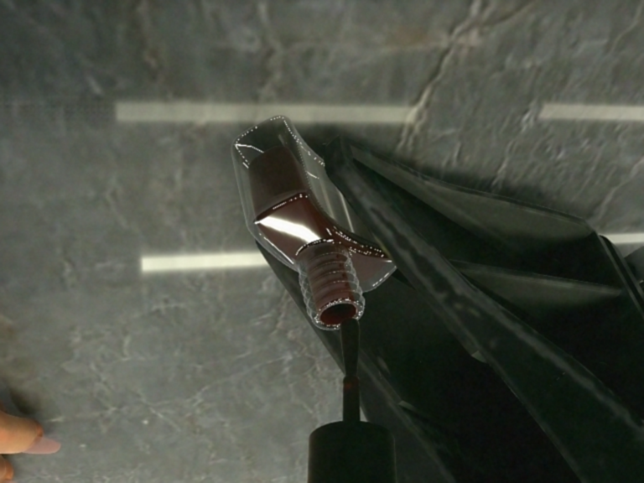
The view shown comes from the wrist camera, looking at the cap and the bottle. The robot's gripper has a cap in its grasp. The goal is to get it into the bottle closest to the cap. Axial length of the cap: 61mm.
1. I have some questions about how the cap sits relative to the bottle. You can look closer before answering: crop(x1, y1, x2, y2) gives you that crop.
crop(230, 240, 460, 470)
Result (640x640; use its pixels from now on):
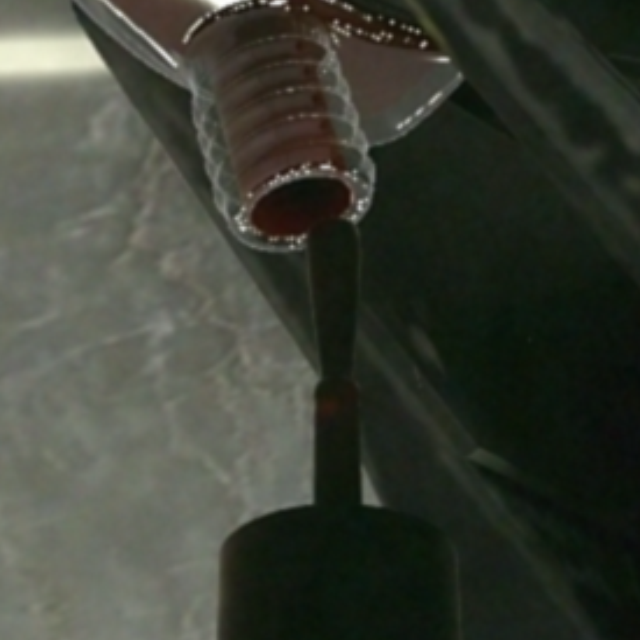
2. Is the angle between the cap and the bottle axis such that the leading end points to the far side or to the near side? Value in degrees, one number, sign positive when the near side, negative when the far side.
-3
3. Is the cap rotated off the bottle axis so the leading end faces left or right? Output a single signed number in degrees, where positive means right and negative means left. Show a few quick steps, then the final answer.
Leading end at (333, 226)
30 mm back along its center line: (335, 634)
If it were straight, that would be at (440, 628)
The difference has a component of 102.6 px left
At about 16.17 px/mm, that's 102.6 / 16.17 = 6.3 mm
Its tail end leans asin(6.3 / 30) = 12° that way, so its leading end points right
Answer: 12
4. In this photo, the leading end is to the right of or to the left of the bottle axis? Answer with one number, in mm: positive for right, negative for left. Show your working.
Leading end at (333, 226), bottle at (301, 208)
Gap along the axis ≈ 2.2 mm
Pushed straight in, it lands at (326, 201)
Its miss has a component of 26.0 px right
Scale that way ≈ 13.84 px/mm
Offset = 26.0 / 13.84 = 1.9 mm
Answer: 1.9
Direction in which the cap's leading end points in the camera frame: [0.02, -0.76, 0.65]
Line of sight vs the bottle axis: 58°
